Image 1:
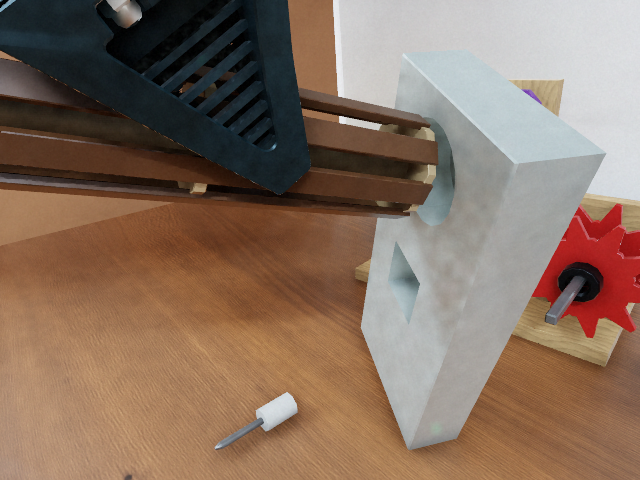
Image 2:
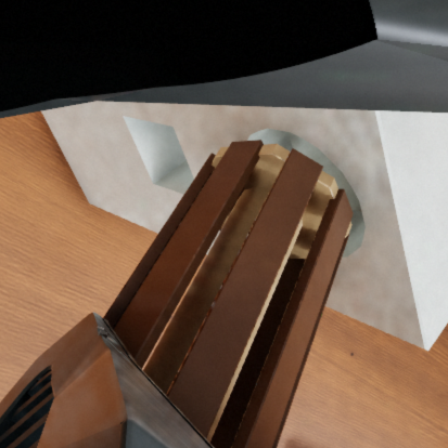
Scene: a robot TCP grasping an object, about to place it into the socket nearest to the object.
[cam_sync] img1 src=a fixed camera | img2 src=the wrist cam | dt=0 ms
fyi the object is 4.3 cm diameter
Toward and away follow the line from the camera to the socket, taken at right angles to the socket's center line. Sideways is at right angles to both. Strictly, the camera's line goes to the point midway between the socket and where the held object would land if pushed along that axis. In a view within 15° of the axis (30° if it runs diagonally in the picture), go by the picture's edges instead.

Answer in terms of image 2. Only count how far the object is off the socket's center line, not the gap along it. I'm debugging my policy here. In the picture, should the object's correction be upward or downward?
Downward
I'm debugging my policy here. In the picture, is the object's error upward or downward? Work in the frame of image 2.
Upward
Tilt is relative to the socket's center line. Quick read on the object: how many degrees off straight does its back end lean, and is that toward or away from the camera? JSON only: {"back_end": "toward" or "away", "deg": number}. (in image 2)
{"back_end": "toward", "deg": 10}
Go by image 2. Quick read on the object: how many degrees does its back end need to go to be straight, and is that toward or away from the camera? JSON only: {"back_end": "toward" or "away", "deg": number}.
{"back_end": "away", "deg": 10}
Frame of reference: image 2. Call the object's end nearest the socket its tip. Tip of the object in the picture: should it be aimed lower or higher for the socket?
lower
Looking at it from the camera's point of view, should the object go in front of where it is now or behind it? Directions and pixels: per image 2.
behind
